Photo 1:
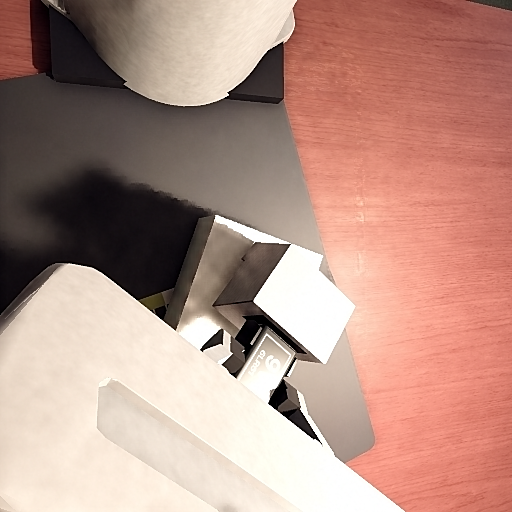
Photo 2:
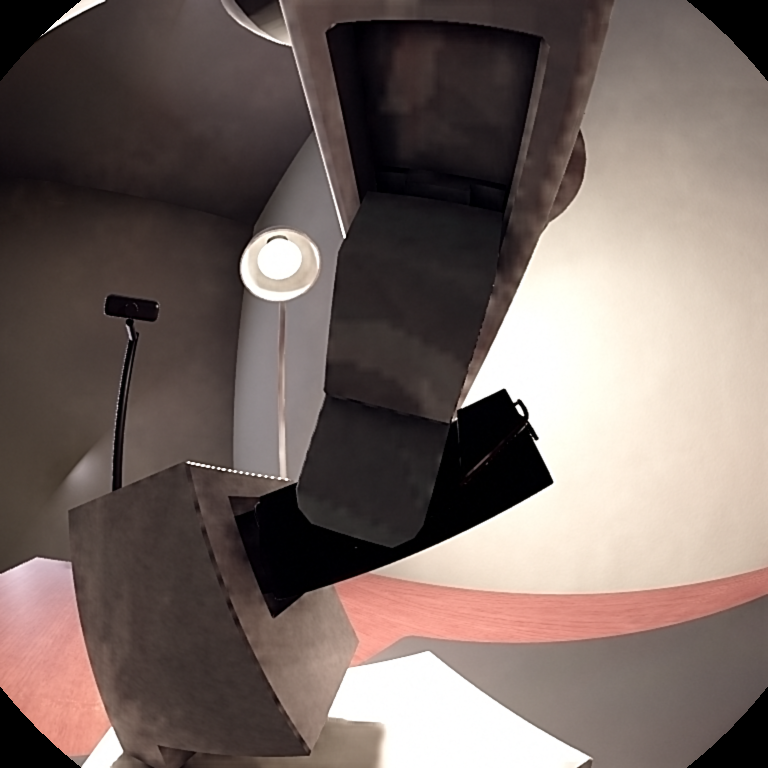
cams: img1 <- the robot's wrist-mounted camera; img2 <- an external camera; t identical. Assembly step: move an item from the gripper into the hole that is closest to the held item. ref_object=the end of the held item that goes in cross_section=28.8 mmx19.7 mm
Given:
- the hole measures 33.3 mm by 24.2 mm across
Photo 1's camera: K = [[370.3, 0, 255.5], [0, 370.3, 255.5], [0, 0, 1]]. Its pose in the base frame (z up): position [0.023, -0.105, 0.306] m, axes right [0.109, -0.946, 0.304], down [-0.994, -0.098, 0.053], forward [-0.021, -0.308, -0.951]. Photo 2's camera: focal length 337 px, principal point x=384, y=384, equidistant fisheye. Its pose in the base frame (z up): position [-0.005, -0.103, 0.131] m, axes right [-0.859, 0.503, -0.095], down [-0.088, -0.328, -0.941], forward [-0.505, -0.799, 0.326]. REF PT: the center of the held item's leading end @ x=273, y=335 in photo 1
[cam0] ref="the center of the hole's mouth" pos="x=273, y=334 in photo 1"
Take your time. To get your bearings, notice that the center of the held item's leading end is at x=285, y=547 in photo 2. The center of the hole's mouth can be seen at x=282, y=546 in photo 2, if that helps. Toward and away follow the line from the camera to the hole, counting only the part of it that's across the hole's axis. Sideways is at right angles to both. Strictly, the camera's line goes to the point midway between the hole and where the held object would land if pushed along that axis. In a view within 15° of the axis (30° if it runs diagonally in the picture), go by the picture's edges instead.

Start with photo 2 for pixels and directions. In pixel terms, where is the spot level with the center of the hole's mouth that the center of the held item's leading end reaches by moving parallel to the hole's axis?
x=283, y=547
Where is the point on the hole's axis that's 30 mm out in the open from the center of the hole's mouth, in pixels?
x=407, y=502
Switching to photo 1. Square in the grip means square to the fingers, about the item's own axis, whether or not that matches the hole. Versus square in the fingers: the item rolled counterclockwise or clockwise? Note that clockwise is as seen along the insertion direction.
clockwise
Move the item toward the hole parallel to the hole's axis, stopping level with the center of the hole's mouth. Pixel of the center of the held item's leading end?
x=274, y=335
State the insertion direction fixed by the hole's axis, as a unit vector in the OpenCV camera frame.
[0.53, -0.74, 0.42]
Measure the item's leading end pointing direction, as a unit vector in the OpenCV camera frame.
[0.52, -0.73, 0.44]
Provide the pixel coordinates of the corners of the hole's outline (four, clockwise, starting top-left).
x=241, y=316, x=262, y=315, x=307, y=354, x=282, y=351
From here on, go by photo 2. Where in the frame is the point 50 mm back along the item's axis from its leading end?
x=492, y=460
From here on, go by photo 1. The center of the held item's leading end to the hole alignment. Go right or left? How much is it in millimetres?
left, 0.3 mm
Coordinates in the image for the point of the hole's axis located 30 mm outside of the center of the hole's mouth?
x=243, y=383
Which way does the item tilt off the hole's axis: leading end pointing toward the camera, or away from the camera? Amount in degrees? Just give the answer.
away, 1°
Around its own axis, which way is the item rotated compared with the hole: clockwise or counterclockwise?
clockwise
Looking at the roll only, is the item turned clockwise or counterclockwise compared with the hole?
clockwise
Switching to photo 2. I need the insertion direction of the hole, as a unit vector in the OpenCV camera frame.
[-0.92, 0.38, -0.04]
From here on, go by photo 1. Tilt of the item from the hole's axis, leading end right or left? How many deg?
left, 1°
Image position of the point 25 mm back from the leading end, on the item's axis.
x=249, y=376
